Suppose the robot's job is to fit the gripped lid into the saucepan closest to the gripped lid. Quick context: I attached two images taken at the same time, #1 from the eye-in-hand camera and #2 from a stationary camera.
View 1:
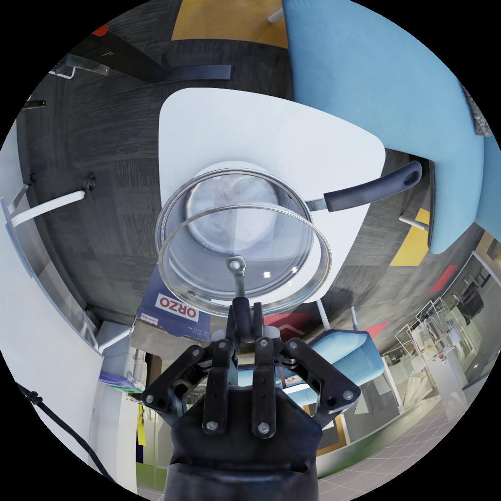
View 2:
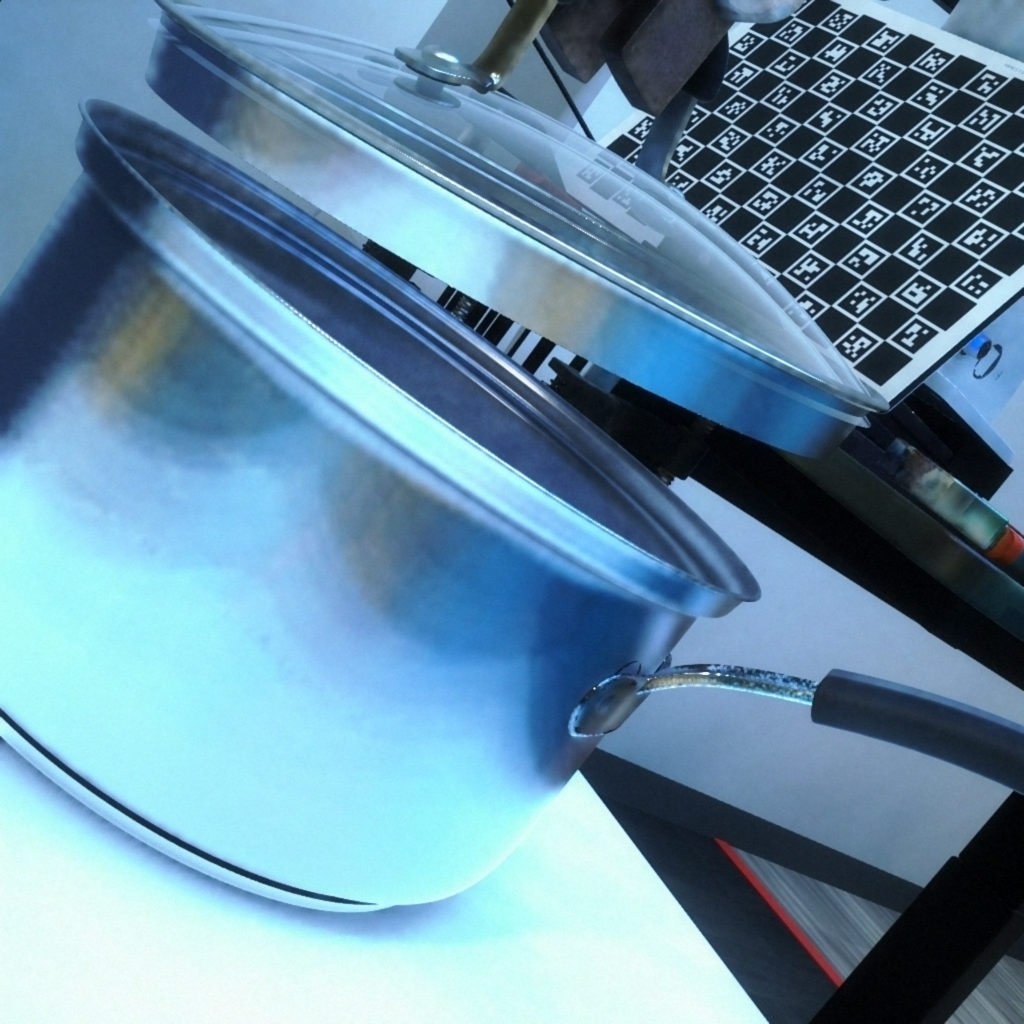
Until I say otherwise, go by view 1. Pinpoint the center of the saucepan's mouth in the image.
(235, 250)
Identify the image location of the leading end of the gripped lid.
(245, 270)
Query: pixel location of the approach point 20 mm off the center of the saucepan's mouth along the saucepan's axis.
(236, 263)
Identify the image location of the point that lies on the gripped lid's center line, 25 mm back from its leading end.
(246, 291)
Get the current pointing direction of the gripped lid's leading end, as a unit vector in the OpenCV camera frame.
[-0.04, -0.71, 0.71]
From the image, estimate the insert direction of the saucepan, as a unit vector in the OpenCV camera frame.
[-0.09, -0.61, 0.79]
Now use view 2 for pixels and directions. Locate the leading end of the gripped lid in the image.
(497, 265)
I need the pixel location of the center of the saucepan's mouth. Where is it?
(437, 346)
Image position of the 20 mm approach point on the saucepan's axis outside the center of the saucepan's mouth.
(491, 272)
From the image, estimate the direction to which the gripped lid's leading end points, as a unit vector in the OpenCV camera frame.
[-0.48, 0.85, 0.23]
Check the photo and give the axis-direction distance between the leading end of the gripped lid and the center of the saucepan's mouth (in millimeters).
23
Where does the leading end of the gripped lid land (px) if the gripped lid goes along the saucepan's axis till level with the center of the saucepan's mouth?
(435, 352)
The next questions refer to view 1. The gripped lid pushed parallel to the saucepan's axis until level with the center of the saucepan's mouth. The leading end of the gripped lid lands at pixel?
(243, 255)
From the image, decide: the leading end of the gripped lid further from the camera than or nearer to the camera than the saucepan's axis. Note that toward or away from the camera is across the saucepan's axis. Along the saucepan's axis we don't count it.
Further
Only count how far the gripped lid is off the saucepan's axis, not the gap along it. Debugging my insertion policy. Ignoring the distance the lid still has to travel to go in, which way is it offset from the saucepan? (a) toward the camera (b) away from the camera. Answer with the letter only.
b
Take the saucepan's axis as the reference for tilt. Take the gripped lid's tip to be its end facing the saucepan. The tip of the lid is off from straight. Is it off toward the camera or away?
toward
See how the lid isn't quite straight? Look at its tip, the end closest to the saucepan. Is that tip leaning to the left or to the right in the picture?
Right
